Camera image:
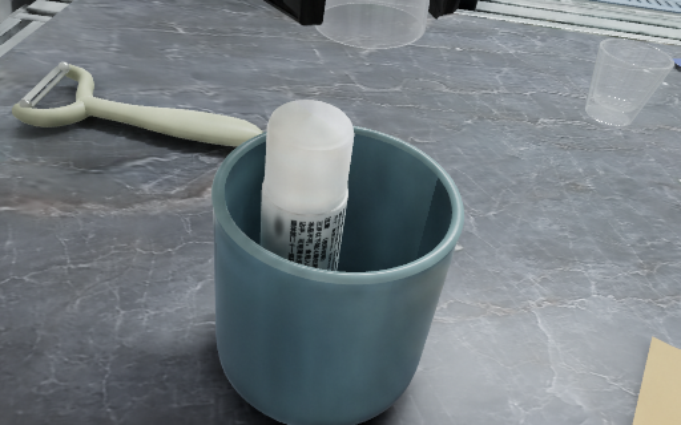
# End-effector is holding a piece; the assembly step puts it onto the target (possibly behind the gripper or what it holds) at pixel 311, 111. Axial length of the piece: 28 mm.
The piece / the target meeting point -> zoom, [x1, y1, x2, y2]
[230, 0, 500, 270]
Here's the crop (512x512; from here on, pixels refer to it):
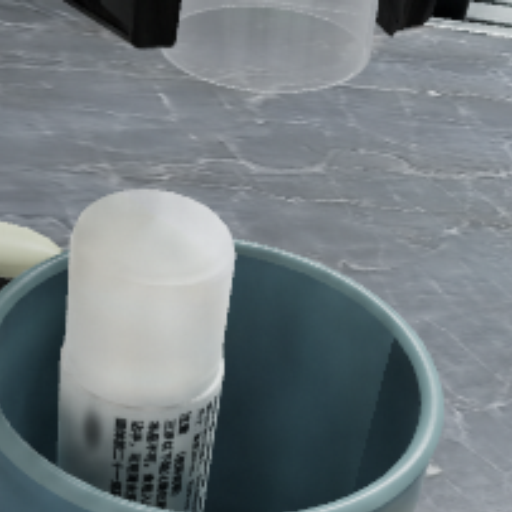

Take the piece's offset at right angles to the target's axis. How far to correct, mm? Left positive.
12 mm

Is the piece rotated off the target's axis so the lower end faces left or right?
Right

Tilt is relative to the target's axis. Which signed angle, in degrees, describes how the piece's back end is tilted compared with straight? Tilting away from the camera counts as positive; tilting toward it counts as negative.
-1.9°

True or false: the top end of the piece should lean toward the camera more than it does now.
False

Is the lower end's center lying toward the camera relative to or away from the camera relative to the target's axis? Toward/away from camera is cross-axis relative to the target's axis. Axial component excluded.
Toward

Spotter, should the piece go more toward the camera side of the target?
No

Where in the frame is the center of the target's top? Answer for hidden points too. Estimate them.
(153, 210)

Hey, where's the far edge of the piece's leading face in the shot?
(265, 5)

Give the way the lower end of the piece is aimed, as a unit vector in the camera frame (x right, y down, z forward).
[-0.05, 0.75, 0.66]

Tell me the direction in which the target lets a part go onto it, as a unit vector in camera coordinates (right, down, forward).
[-0.11, 0.76, 0.64]

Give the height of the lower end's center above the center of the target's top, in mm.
27 mm

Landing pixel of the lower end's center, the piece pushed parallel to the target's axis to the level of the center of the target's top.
(235, 238)

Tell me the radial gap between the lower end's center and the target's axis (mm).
13 mm
